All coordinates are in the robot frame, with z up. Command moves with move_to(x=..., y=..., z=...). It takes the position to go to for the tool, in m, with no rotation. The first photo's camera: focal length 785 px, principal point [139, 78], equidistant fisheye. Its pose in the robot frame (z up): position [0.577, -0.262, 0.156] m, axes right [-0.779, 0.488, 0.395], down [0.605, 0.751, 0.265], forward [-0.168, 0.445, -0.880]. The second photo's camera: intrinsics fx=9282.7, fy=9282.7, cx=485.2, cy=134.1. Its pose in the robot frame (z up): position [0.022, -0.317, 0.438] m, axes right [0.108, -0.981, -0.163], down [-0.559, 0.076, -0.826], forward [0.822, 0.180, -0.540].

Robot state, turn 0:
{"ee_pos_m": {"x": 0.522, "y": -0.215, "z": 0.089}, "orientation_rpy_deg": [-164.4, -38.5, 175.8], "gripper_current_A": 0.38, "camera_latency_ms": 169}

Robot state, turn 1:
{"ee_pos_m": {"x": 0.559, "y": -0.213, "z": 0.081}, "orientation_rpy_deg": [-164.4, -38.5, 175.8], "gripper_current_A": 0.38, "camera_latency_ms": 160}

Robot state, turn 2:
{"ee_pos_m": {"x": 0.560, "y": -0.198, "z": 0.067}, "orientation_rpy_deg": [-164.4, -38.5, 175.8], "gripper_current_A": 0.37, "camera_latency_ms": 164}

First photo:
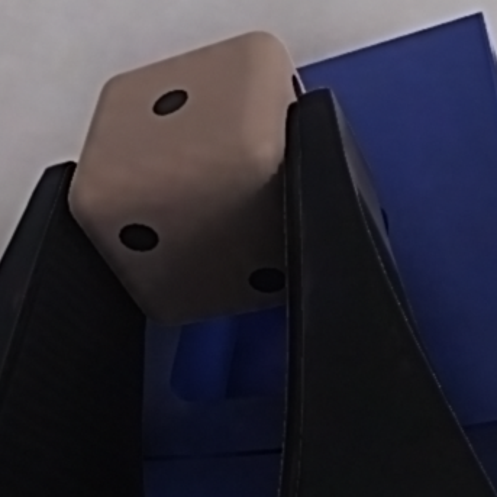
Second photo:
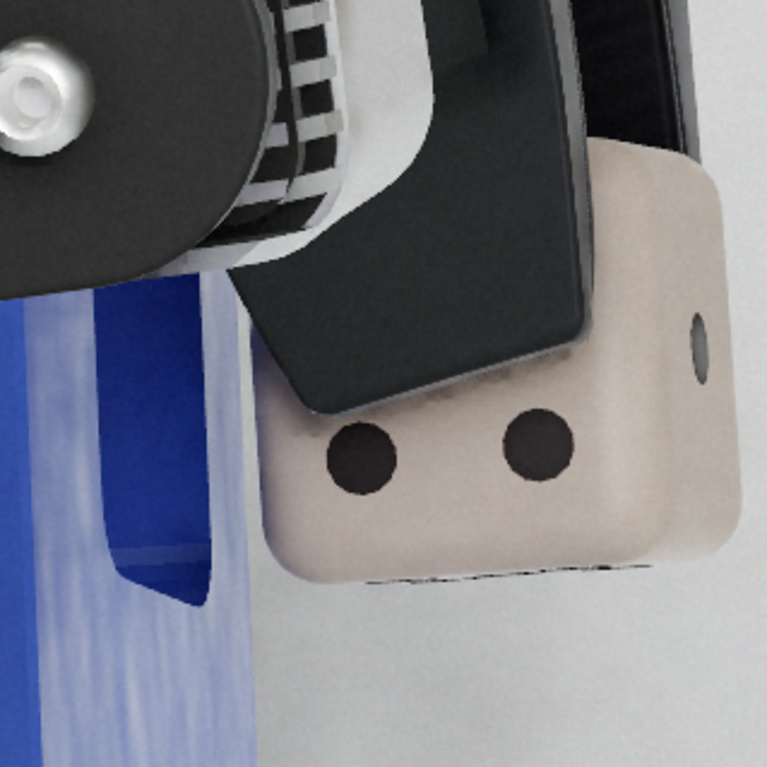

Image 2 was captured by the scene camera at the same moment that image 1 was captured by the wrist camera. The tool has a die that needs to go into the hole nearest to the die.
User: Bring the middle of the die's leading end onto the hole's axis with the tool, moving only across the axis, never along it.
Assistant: move_to(x=0.561, y=-0.198, z=0.070)
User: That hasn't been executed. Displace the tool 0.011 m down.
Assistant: move_to(x=0.560, y=-0.198, z=0.056)
